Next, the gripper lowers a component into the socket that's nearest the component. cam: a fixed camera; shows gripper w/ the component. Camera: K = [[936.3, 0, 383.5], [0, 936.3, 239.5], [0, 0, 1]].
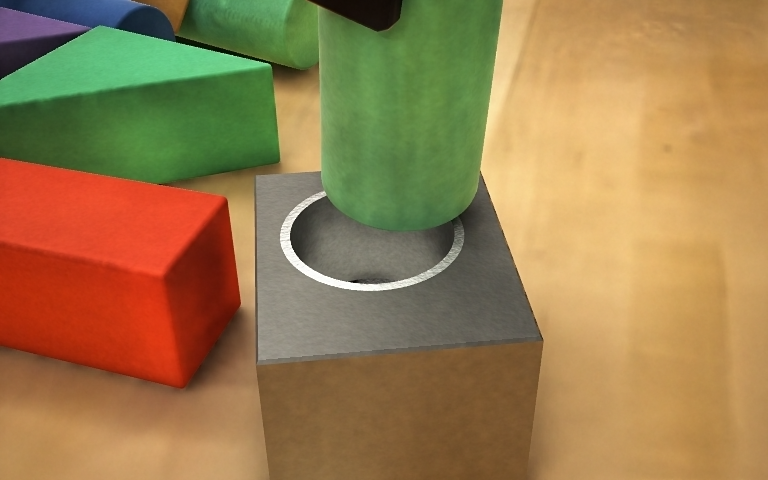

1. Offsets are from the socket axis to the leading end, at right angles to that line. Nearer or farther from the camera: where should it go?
nearer
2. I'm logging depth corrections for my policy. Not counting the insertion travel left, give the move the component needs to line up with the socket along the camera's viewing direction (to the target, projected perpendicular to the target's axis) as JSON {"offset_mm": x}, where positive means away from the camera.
{"offset_mm": -12.4}
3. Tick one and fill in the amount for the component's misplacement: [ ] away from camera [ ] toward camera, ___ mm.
Away from camera, 12.4 mm
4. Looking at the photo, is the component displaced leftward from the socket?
No
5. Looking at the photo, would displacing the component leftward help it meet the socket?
Yes
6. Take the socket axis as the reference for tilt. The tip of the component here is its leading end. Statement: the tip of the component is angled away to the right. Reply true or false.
false
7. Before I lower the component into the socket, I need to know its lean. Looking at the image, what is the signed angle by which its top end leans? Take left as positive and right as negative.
-2°
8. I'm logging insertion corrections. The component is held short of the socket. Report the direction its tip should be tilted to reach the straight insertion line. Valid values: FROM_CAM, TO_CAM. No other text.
TO_CAM
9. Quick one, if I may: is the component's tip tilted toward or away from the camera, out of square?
Away
